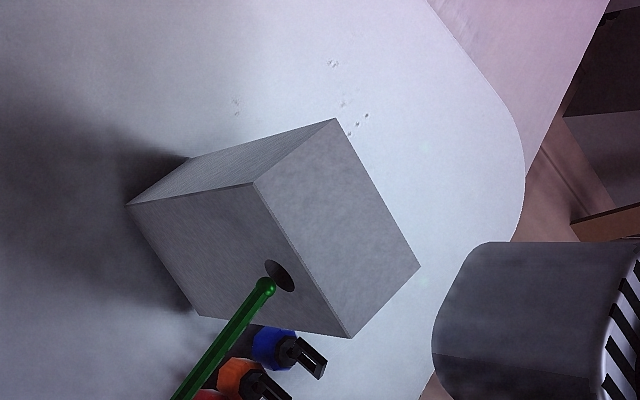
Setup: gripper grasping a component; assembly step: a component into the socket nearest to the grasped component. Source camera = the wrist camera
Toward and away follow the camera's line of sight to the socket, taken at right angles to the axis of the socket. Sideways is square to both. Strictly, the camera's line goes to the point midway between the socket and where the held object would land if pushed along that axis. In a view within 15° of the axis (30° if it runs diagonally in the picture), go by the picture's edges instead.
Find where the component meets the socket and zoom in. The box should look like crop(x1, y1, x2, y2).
crop(130, 170, 350, 390)
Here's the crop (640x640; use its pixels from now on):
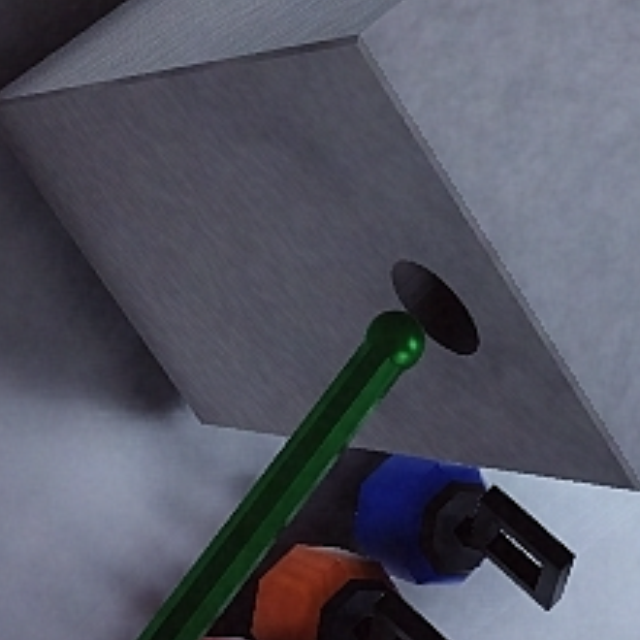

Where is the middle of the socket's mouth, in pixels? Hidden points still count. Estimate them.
x=434, y=308

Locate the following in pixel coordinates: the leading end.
x=413, y=316

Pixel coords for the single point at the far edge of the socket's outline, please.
x=416, y=323

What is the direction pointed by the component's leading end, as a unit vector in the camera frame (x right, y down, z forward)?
[0.59, -0.77, 0.25]

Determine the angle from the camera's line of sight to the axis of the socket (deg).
66°

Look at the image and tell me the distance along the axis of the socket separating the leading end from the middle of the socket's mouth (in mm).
6.2 mm

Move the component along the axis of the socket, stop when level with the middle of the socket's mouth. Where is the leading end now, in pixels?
x=462, y=272

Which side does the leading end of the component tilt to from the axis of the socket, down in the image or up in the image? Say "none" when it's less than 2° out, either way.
Up

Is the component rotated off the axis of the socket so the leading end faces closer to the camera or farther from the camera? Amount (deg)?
Closer, 16°

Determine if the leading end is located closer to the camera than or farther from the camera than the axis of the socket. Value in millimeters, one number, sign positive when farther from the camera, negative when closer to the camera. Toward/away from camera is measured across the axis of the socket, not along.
-9.6
